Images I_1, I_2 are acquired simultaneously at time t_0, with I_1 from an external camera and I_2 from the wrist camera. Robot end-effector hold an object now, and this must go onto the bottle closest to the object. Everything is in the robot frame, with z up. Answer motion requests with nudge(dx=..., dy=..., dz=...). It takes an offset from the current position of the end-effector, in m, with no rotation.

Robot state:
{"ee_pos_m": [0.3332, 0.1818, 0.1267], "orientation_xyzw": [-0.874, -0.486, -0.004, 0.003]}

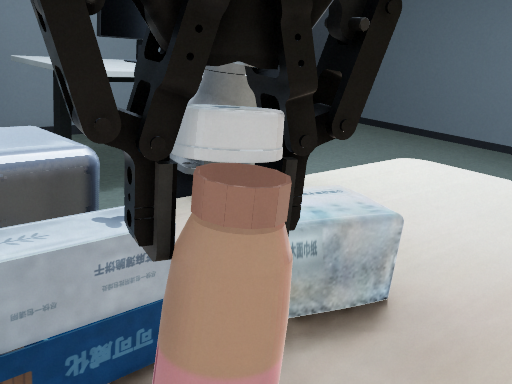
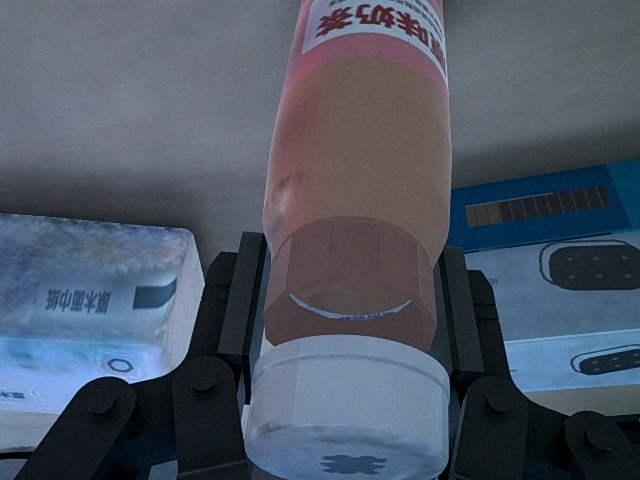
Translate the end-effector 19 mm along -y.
nudge(dx=0.0000, dy=-0.0190, dz=0.0000)
